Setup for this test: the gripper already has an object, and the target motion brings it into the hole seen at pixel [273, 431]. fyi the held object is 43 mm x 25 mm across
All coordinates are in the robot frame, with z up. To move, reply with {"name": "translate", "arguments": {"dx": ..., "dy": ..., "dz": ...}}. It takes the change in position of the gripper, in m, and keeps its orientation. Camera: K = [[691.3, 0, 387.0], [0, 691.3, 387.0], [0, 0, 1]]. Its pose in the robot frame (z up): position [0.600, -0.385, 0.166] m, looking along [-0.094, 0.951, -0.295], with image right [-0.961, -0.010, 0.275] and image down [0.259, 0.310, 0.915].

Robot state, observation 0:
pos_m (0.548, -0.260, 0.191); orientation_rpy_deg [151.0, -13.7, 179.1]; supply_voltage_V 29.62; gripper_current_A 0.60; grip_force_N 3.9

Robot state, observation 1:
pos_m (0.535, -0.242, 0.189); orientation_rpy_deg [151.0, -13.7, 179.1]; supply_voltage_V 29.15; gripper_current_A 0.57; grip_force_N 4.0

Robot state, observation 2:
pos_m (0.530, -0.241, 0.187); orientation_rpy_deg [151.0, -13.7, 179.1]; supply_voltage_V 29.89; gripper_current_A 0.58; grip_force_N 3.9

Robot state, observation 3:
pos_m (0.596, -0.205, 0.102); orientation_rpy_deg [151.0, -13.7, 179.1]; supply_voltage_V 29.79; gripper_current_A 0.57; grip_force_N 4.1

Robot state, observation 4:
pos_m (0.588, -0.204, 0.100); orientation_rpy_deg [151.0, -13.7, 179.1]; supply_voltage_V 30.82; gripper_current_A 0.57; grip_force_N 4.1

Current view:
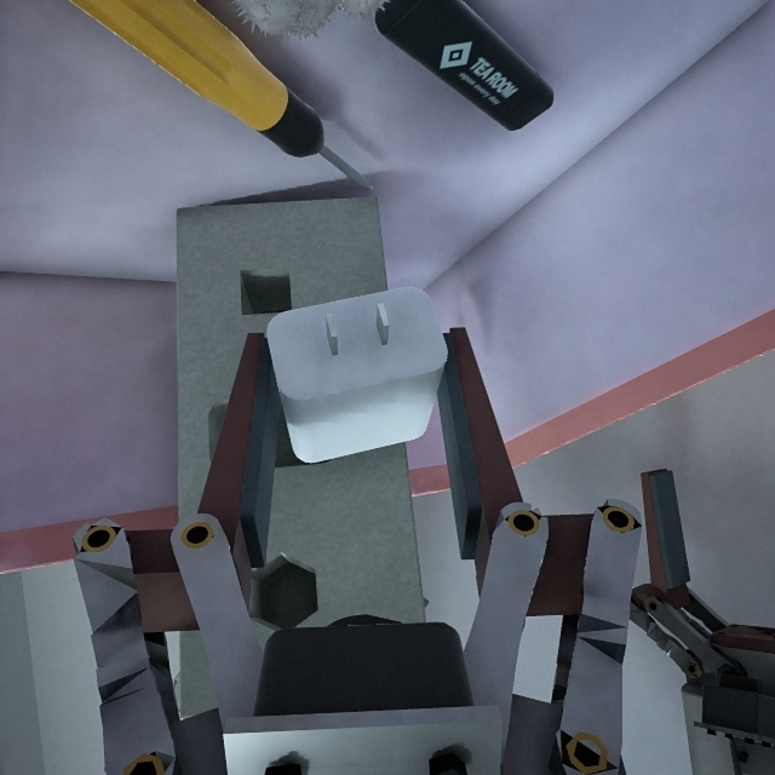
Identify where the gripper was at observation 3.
(0.596, -0.205, 0.102)

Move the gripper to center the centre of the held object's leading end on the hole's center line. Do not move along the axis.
{"name": "translate", "arguments": {"dx": 0.027, "dy": -0.001, "dz": -0.008}}
